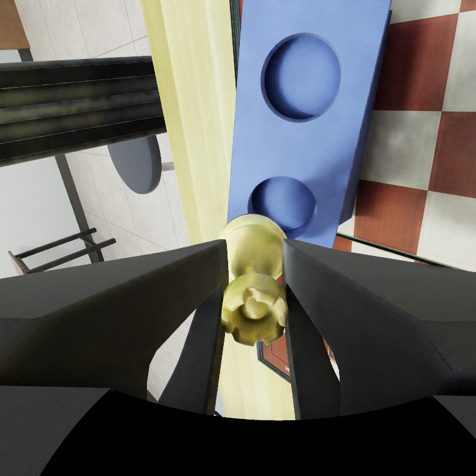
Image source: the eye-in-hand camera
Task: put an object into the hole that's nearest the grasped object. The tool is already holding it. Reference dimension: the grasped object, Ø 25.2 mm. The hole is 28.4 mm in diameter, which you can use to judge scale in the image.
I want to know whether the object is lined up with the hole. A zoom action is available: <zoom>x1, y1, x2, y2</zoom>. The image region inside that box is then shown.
<zoom>110, 100, 360, 350</zoom>
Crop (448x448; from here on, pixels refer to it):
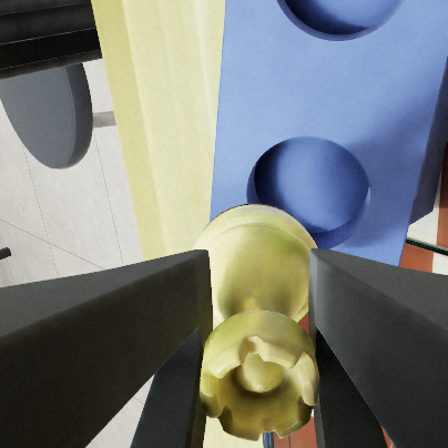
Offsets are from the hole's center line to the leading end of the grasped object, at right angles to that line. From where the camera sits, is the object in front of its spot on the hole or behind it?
behind
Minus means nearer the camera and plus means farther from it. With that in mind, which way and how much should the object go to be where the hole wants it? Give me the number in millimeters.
-5.6 mm
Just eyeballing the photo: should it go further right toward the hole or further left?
It should go further right.
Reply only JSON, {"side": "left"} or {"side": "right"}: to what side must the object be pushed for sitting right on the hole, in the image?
{"side": "right"}
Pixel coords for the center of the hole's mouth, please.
(307, 196)
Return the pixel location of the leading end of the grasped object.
(254, 257)
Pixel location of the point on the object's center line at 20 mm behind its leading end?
(256, 310)
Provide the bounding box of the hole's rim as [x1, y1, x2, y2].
[246, 136, 369, 251]
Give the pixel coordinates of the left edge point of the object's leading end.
(196, 245)
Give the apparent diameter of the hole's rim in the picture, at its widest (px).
124 px
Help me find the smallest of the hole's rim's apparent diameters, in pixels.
115 px
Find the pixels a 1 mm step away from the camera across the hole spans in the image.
4.1
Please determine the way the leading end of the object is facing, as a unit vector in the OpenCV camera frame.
[0.02, -0.43, 0.90]
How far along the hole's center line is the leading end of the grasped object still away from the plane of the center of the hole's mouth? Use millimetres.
25.9 mm
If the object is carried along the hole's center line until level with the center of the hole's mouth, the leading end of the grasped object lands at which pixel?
(271, 209)
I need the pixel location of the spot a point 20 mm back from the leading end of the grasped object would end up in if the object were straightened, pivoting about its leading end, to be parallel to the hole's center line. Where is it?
(235, 309)
